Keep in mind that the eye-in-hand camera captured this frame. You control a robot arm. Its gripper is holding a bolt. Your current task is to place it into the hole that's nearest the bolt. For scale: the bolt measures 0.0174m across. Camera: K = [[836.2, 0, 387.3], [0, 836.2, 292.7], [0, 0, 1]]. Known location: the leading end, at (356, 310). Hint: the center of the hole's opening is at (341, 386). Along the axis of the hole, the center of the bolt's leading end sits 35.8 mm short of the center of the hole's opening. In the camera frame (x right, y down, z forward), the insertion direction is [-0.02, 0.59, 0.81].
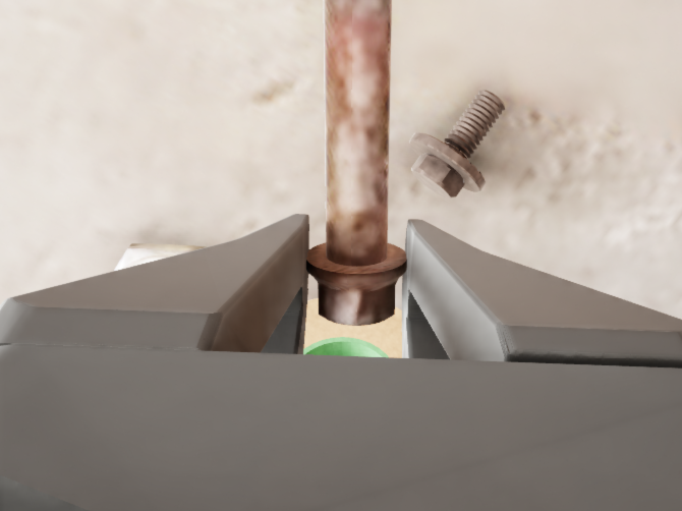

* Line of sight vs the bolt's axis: 66 degrees
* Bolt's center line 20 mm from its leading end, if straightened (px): (355, 235)
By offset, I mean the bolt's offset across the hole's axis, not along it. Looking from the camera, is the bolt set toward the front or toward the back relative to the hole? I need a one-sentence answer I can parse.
It is set toward the front.
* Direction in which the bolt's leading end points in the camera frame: [-0.02, 0.92, 0.38]
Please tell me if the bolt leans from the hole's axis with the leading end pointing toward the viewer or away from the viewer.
Toward
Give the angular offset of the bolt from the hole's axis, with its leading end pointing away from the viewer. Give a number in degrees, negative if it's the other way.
-31
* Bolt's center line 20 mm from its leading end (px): (356, 198)
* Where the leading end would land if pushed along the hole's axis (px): (357, 410)
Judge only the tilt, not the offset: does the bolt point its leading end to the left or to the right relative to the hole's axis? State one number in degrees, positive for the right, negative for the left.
-1
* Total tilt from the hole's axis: 31 degrees
